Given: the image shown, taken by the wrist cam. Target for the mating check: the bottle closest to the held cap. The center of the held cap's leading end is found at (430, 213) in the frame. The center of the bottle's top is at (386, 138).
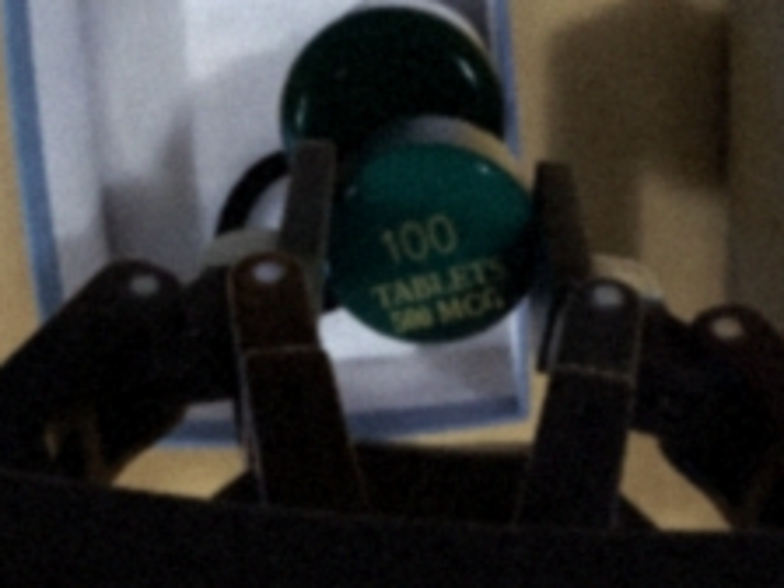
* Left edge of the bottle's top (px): (308, 138)
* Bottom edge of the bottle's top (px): (387, 215)
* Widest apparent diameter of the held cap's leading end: 206 px
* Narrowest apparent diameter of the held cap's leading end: 188 px
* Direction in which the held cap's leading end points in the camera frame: [0.01, -0.23, 0.97]
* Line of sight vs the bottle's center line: 10 degrees
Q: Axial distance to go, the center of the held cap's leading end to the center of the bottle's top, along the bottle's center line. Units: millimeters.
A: Can't tell exactly from nearly end-on: probably 0 to 13 mm. A side view would settle it.
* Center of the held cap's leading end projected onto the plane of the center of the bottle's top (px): (430, 203)
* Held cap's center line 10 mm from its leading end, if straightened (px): (429, 225)
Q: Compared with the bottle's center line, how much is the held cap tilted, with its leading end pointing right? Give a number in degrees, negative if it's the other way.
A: -1
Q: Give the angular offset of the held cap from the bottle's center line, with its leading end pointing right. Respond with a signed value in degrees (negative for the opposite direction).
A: -1
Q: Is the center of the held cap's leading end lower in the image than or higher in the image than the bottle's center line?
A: Lower
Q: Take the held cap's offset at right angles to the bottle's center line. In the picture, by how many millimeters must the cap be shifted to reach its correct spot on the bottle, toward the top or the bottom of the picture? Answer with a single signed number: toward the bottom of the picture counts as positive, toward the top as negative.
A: -13.1 mm
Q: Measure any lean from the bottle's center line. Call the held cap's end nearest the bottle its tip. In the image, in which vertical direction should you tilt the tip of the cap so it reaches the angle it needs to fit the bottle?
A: Down
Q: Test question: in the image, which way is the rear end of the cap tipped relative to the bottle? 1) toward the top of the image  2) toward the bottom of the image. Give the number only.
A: 2
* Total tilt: 10 degrees
